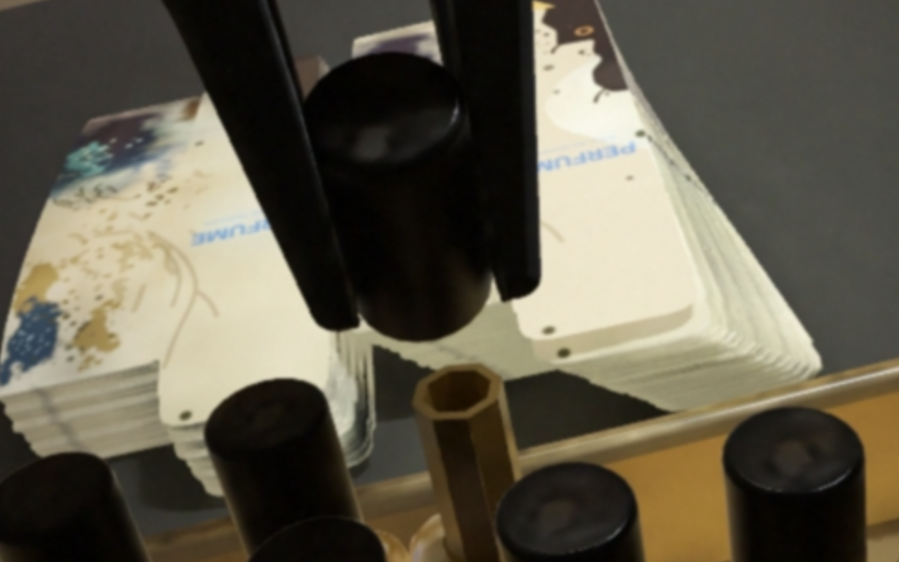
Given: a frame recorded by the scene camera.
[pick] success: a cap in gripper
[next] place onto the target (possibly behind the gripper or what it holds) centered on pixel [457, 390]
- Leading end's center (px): (423, 286)
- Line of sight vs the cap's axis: 36 degrees
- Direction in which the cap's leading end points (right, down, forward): [0.04, 0.59, 0.81]
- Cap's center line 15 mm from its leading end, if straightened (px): (396, 169)
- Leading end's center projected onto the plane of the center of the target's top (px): (459, 440)
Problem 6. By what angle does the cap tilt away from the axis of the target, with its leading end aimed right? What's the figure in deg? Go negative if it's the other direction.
0
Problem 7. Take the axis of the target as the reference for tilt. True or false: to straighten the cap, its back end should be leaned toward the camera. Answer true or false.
false
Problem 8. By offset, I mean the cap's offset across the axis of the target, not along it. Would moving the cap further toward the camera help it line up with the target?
No
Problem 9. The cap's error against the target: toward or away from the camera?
Toward
